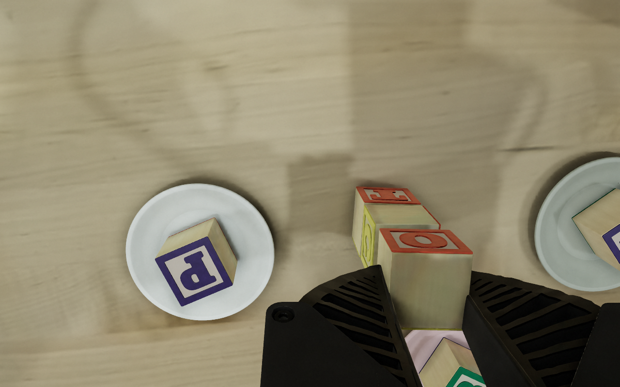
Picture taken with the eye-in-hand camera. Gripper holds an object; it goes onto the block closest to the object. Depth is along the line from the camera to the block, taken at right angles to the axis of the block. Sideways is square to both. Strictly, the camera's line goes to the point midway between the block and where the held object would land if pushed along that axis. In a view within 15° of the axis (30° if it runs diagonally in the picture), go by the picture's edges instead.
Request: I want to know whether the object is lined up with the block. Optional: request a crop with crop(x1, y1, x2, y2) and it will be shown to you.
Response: crop(330, 180, 490, 340)
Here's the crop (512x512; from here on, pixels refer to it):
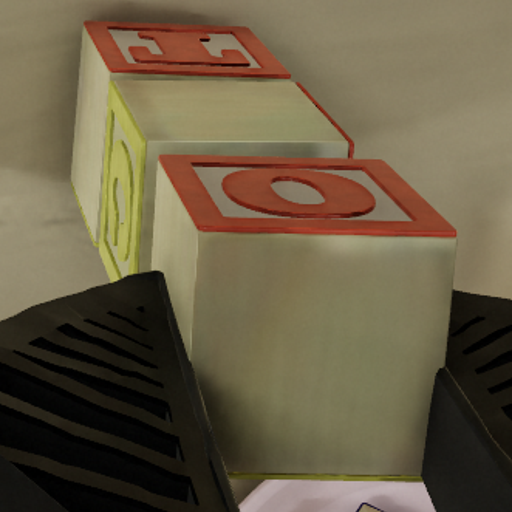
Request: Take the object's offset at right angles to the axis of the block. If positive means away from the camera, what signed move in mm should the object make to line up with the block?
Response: +4 mm
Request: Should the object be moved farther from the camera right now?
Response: Yes
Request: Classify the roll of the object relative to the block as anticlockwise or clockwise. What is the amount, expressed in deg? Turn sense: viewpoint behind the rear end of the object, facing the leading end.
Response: 0 degrees
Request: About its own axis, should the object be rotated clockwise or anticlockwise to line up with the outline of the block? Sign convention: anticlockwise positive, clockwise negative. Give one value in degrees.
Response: 0
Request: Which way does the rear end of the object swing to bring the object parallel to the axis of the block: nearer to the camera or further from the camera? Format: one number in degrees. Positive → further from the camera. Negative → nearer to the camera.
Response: 4
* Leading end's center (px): (262, 268)
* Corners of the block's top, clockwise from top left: (144, 141), (354, 143), (335, 329), (131, 329)
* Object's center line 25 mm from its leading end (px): (309, 343)
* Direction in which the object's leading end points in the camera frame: [-0.02, -0.21, 0.98]
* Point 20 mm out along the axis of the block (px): (278, 297)
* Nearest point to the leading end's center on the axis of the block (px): (276, 294)
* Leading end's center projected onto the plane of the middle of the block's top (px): (228, 212)
